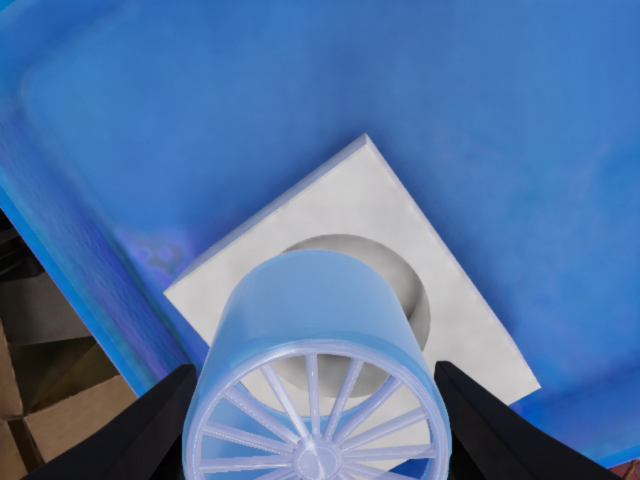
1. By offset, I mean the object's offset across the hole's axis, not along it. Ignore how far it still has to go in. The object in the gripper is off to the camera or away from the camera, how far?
To the camera, 3.1 mm.
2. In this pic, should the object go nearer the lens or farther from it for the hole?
Farther
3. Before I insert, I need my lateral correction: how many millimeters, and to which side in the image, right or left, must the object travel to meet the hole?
7.5 mm, right
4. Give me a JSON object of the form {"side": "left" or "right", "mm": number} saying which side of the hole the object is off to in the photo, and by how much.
{"side": "left", "mm": 7.5}
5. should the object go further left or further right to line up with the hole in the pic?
further right
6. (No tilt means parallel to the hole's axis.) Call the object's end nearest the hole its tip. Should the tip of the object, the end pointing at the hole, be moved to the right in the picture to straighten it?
Yes
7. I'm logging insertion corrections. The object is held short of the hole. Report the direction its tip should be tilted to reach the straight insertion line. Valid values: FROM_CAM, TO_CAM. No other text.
TO_CAM
